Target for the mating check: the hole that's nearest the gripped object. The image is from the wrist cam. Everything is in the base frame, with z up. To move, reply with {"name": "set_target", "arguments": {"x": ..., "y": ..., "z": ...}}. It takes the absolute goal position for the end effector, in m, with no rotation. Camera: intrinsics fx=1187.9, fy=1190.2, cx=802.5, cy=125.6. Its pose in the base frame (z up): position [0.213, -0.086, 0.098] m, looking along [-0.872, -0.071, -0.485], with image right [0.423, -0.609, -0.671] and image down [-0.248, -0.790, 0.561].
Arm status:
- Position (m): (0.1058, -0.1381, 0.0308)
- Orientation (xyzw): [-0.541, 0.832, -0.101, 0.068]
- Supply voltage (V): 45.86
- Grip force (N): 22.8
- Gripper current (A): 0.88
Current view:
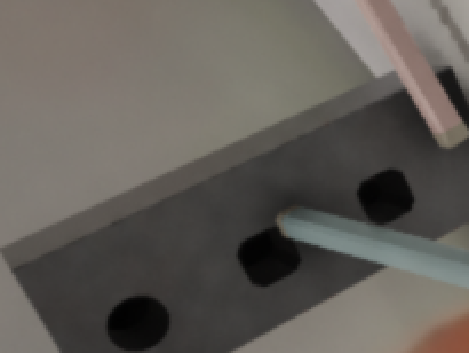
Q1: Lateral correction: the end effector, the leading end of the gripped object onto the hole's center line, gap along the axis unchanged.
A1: {"name": "set_target", "arguments": {"x": 0.1042, "y": -0.1422, "z": 0.0394}}
